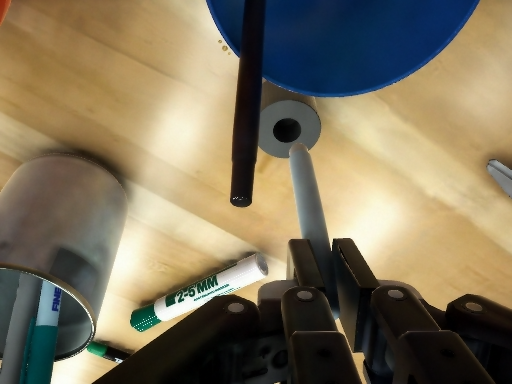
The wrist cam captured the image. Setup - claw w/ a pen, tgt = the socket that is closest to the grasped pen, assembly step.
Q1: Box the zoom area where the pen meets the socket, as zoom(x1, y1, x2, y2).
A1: zoom(230, 110, 350, 230)
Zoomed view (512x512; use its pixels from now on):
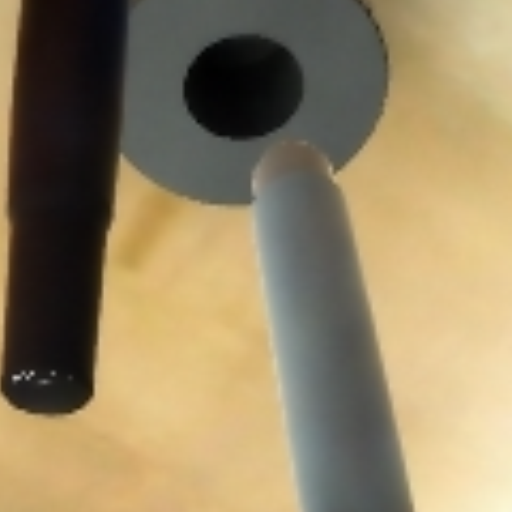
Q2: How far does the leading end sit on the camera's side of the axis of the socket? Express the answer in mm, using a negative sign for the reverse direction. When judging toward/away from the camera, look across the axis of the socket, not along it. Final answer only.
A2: 2.2
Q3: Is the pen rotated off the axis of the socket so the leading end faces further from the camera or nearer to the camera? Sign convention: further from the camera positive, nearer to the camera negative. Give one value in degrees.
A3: 0.2
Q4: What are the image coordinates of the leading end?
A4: [285, 138]
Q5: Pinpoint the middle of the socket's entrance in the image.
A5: [243, 88]
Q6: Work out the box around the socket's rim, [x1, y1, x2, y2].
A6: [183, 34, 304, 139]
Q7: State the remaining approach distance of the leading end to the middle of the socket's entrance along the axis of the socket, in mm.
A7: 15.7 mm
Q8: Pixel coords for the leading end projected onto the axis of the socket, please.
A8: [252, 159]
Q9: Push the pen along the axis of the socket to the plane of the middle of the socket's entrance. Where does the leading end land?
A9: [274, 67]
